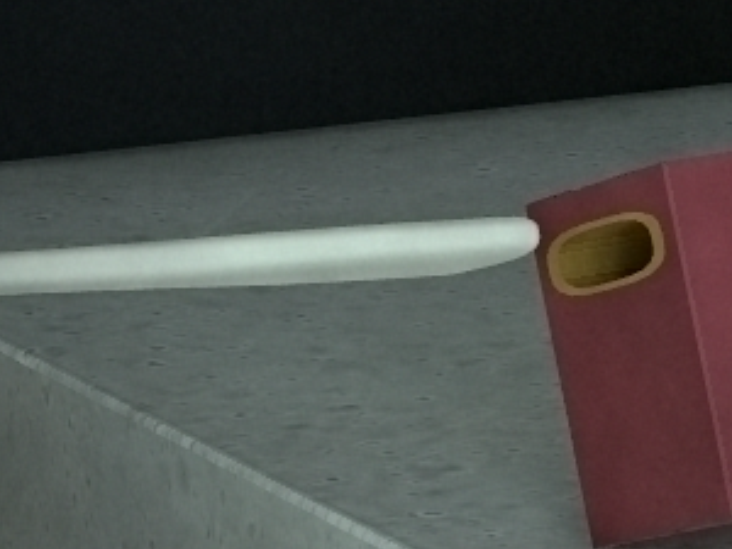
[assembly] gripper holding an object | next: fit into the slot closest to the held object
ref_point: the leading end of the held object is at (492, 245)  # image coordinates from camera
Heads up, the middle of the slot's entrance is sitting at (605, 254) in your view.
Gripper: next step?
Tilt the object's tail end 3.8° down in the image and 14.1° away from the camera, pivoting on its leading end. Shift the object 4 mm down in the image and 1 mm away from the camera. Then push it straight in.
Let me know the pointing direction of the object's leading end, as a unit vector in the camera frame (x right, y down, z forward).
[0.66, -0.04, 0.75]
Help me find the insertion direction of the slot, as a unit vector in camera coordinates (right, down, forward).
[0.81, -0.13, 0.57]
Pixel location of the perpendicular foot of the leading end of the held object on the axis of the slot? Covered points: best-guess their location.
(492, 272)
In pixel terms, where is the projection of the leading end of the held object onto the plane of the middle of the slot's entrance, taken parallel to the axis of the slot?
(605, 227)
